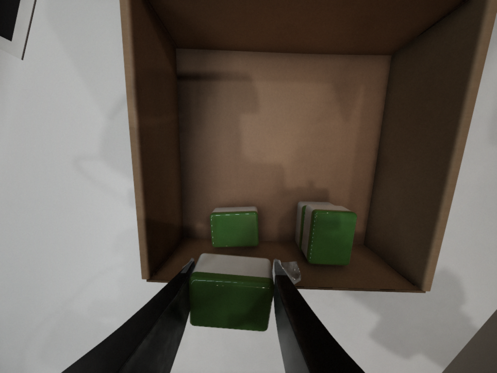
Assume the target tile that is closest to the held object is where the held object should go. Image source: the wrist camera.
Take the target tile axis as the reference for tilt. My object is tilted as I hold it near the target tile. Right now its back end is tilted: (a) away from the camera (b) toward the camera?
a
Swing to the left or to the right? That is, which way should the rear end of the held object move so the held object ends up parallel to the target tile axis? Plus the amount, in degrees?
1 deg left
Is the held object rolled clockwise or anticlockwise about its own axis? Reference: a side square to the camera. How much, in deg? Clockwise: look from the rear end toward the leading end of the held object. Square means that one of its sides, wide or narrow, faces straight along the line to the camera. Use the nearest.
2 deg anticlockwise
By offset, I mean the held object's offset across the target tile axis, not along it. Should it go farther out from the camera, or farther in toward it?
Farther in toward the camera, 9.1 mm.
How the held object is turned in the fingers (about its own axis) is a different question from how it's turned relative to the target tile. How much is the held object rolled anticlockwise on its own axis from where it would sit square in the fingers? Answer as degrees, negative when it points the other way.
-6
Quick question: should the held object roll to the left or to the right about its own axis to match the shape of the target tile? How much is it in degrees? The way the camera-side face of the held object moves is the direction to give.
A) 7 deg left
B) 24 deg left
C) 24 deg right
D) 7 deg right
A
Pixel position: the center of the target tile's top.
[234, 230]
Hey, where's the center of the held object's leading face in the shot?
[234, 275]
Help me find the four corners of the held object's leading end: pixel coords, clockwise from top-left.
[201, 251], [270, 257], [264, 297], [200, 292]
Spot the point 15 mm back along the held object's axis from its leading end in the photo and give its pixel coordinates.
[231, 296]
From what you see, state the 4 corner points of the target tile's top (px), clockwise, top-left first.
[209, 214], [257, 213], [258, 246], [211, 248]
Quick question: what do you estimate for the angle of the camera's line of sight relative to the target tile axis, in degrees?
25
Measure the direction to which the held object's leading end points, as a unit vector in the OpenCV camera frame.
[0.02, -0.28, 0.96]
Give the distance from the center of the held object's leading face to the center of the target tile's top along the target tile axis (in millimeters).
45.2
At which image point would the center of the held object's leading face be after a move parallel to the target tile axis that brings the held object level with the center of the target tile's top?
[239, 241]
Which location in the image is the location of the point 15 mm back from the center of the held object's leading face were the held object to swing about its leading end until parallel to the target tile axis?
[231, 293]
